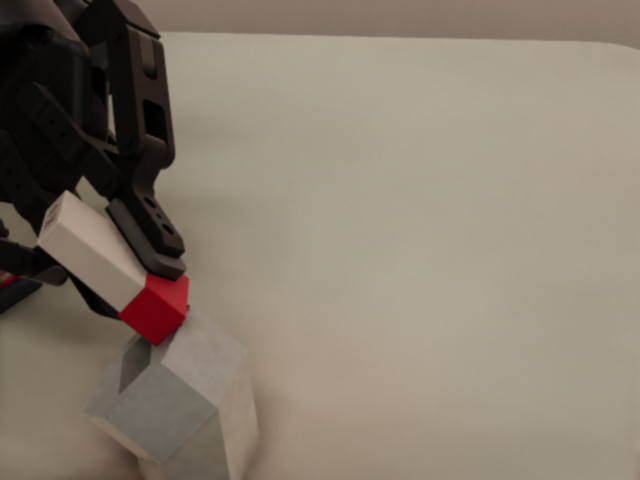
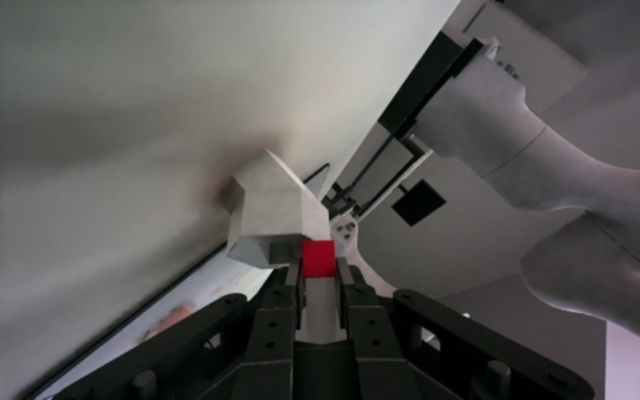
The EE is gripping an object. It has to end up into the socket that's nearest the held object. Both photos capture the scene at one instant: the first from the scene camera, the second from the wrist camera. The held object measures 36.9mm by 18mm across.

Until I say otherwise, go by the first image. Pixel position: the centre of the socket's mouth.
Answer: [136, 359]

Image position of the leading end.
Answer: [173, 312]

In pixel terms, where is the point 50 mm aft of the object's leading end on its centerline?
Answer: [78, 237]

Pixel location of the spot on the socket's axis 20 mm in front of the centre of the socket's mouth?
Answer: [98, 329]

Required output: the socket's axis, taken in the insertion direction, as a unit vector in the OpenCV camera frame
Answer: [0.73, 0.62, 0.29]

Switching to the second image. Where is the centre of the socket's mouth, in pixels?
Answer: [278, 254]

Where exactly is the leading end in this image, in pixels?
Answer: [317, 252]

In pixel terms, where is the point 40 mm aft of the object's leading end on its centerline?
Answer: [320, 322]

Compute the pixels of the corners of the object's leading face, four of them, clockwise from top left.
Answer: [302, 240], [334, 239], [330, 261], [303, 262]

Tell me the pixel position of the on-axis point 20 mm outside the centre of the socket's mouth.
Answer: [278, 286]

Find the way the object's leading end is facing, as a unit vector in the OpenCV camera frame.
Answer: [-0.04, -0.85, 0.53]

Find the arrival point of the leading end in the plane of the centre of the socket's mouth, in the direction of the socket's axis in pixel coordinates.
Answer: [317, 249]

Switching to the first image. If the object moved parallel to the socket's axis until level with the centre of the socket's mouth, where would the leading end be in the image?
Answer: [176, 315]

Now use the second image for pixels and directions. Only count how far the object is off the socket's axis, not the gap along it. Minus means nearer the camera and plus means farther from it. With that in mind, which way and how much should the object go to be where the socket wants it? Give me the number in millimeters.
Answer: +5 mm

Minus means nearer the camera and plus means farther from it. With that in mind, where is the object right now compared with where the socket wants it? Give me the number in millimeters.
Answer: -5 mm

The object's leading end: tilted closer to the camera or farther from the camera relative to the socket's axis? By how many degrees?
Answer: 0 degrees

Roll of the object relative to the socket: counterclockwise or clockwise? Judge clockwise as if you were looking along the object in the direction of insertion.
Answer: clockwise

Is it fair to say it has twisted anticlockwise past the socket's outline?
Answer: No

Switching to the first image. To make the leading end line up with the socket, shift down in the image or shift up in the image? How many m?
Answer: down, 0.024 m

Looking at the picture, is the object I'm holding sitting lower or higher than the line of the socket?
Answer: higher
